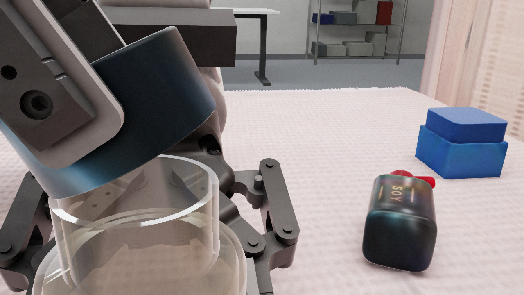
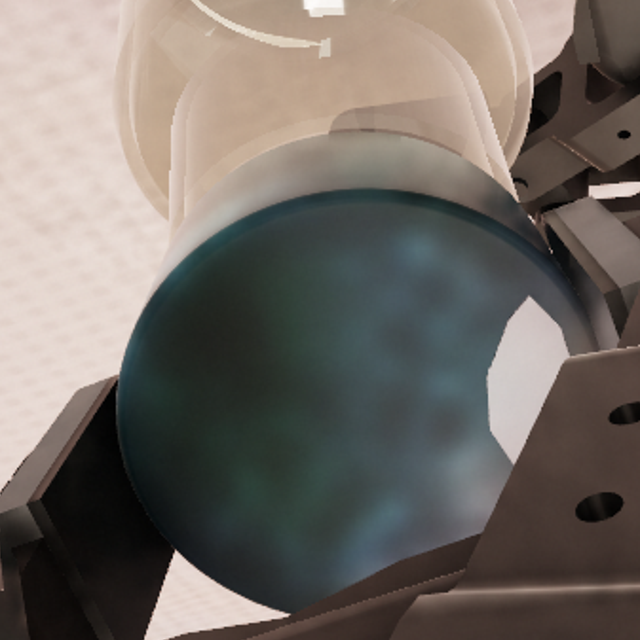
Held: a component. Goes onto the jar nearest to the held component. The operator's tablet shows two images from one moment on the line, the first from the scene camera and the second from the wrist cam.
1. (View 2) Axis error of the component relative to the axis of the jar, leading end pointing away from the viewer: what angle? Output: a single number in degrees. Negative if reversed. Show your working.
If it were straight, the component would be seen about 52° from end-on
It's seen about 25° from end-on
Its back end leans 52 - 25 = 27° toward the viewer, so its leading end points away from the viewer
Answer: 27

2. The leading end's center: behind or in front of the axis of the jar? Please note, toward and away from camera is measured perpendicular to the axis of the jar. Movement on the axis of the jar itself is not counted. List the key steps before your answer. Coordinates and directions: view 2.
View 2: leading end at [356, 329], jar at [346, 253]
View 1: leading end at [136, 145], jar at [137, 184]
Let g be the gap along the axis, d the offset away from view 2's camera, and s the offset to the right in view 2
s ≈ -0.2 mm
In view 2 it looks 11.3 mm out along the axis: 0.73 g + 0.68 d = 11.3
In view 1 it looks 13.0 mm out along the axis: 0.9 g - 0.16 d + 0.4 s = 13.0
Solving: g = 14.7 mm, d = 0.9 mm
Answer: Behind
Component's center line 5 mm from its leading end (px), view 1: [128, 132]
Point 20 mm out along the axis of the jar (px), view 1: [132, 129]
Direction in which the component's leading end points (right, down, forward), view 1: [0.42, 0.85, 0.33]
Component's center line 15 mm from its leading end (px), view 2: [360, 377]
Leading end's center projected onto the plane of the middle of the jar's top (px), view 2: [345, 256]
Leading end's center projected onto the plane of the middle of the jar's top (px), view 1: [139, 184]
